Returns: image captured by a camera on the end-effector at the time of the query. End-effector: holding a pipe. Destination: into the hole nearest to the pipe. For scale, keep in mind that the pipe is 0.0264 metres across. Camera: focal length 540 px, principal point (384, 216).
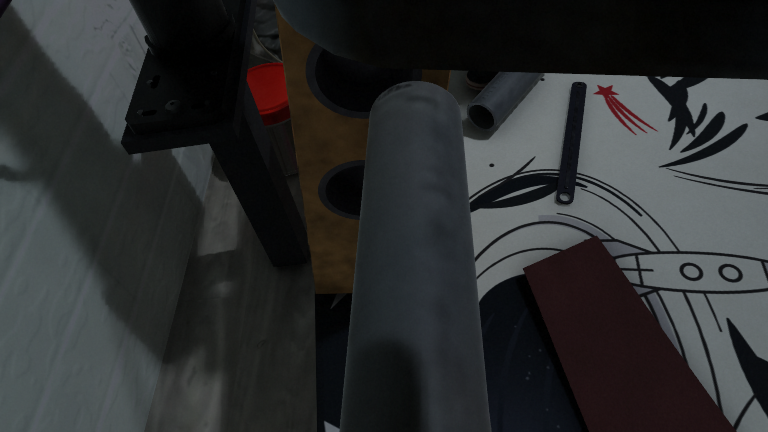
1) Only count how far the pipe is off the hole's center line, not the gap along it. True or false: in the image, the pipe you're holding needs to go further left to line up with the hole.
True
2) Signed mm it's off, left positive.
-14.4 mm
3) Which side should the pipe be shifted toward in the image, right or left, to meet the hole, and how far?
Left, 14.4 mm
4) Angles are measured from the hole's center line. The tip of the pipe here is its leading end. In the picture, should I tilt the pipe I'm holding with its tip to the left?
Yes
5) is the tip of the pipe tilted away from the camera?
yes
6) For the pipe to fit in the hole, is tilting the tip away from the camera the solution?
No
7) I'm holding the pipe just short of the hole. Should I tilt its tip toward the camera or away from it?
Toward the camera.
